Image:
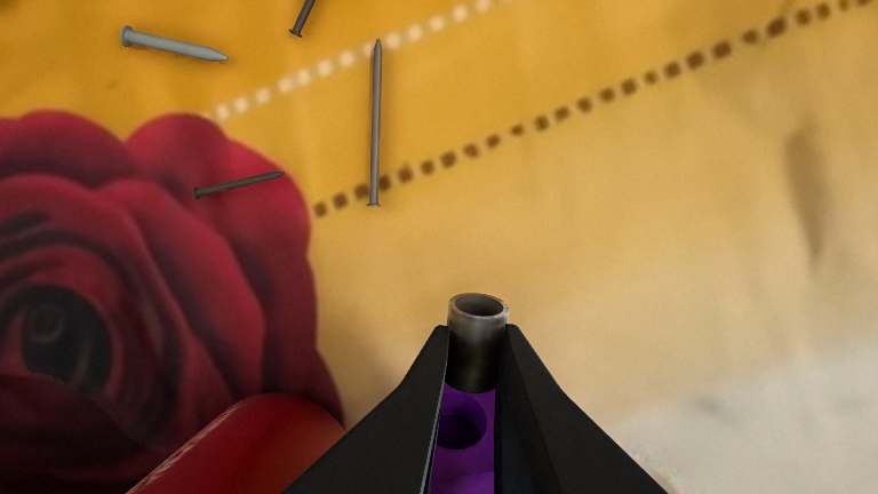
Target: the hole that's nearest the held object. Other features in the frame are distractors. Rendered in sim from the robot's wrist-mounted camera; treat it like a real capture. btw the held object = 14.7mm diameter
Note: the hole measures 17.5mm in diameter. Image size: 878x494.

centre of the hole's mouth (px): [454, 419]
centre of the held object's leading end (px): [470, 376]
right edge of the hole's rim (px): [487, 425]
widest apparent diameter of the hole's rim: 65 px
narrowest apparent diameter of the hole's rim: 56 px
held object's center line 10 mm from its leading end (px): [474, 341]
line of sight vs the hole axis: 33.9 deg
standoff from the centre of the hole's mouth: 16.0 mm
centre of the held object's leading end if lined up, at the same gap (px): [459, 382]
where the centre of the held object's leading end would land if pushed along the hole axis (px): [465, 413]
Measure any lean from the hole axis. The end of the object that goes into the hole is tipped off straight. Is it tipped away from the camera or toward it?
toward
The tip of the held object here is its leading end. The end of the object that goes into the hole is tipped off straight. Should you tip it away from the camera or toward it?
away
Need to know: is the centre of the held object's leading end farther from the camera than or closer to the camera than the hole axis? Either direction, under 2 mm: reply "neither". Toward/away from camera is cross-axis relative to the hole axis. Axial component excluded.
farther
